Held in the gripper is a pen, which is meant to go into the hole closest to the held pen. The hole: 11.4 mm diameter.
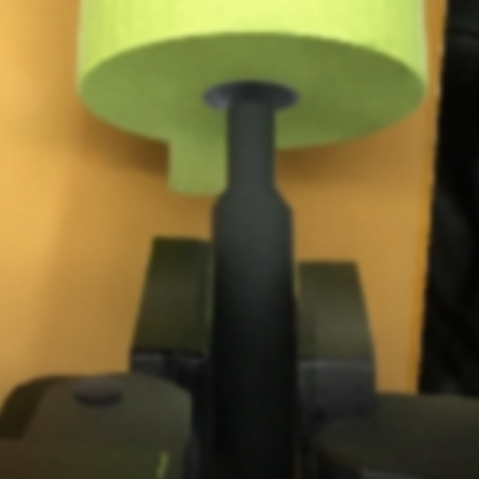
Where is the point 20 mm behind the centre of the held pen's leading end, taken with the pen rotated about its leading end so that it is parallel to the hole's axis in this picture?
[250, 272]
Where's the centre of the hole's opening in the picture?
[250, 97]
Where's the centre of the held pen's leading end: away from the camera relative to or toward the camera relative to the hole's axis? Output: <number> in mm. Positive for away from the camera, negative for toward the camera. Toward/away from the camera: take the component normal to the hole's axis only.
-2
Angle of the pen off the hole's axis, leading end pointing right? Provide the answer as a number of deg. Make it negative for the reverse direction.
0
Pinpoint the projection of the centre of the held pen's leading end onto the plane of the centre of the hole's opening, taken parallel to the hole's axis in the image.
[250, 92]
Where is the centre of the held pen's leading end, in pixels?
[250, 109]
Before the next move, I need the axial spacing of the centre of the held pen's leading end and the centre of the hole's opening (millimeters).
2
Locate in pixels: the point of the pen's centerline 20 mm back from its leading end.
[251, 271]
